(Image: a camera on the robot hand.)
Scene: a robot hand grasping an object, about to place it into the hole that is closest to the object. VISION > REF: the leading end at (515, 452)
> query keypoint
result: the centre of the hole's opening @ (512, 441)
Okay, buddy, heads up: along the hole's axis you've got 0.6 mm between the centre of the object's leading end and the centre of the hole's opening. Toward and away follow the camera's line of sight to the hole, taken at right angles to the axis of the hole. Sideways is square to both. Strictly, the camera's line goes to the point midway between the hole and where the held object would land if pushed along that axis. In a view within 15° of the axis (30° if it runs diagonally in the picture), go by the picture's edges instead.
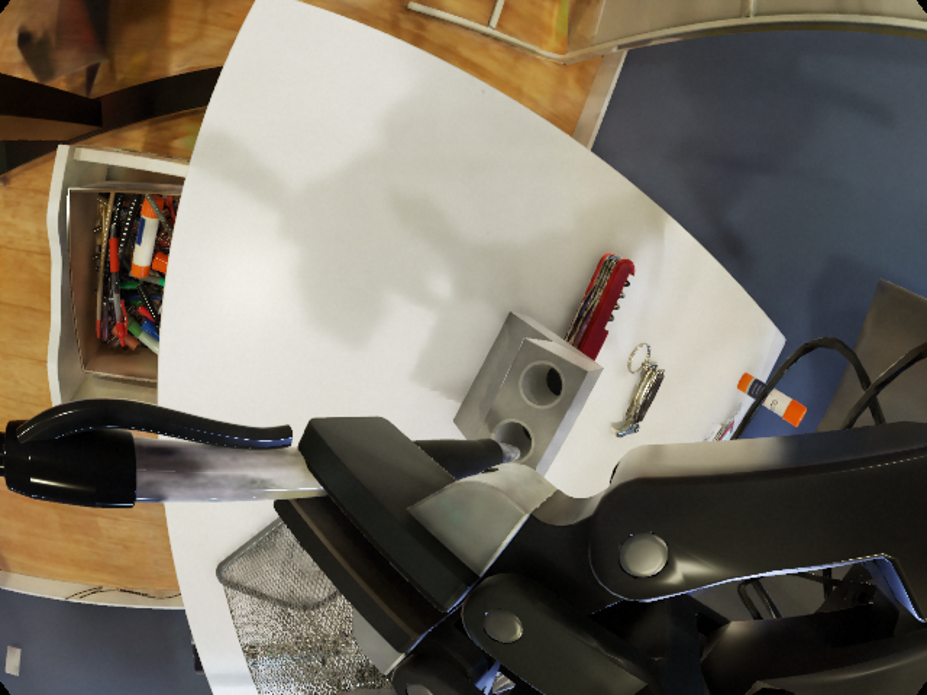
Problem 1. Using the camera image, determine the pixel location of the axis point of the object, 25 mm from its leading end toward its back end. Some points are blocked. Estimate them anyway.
(478, 457)

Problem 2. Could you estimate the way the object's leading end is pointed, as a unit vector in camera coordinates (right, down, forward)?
[0.55, 0.18, 0.82]

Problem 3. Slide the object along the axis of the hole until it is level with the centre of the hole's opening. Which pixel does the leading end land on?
(515, 452)

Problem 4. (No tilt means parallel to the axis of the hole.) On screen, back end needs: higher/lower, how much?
Lower, 11°

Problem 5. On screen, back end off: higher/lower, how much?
Higher, 11°

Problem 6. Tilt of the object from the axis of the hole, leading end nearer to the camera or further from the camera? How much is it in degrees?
0°
